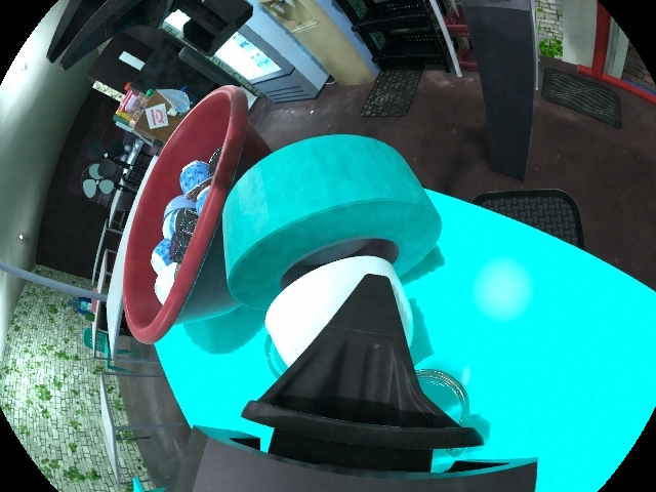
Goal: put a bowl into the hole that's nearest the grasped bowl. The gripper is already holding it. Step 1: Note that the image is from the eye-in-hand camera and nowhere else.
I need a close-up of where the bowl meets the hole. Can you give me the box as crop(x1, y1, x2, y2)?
crop(220, 150, 490, 420)
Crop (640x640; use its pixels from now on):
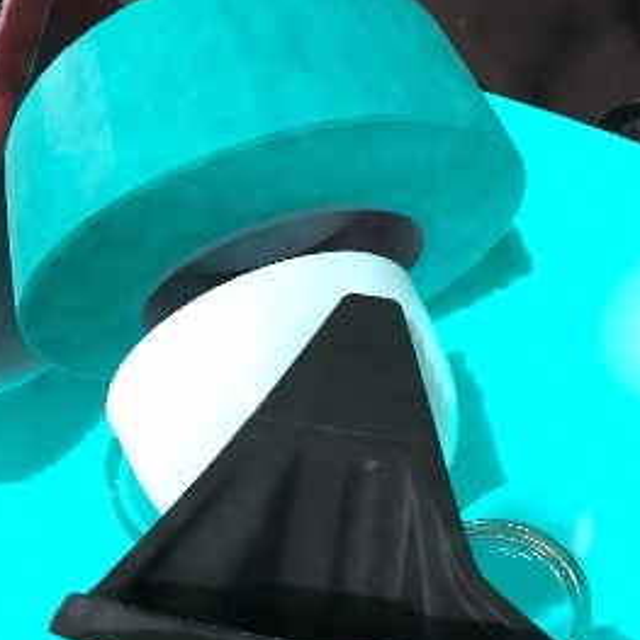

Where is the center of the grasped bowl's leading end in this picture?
(268, 368)

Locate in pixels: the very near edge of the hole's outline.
(271, 225)

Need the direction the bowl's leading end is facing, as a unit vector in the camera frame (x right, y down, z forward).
[-0.38, -0.67, 0.64]

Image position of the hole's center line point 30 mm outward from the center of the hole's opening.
(319, 389)

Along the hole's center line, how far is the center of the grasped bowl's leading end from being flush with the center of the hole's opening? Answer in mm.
24 mm

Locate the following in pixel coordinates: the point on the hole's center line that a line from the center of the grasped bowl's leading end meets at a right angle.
(312, 368)

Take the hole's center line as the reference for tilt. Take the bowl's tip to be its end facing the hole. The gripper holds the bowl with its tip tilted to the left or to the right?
The tip is tilted to the left.

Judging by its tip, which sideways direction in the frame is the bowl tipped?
Left

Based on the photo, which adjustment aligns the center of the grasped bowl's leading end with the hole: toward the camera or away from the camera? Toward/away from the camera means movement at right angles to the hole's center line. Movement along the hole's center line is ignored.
away

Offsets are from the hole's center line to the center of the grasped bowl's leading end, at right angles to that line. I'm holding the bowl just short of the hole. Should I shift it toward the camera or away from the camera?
I should shift it away from the camera.

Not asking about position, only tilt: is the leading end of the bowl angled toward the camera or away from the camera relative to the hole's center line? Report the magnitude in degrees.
away, 13°
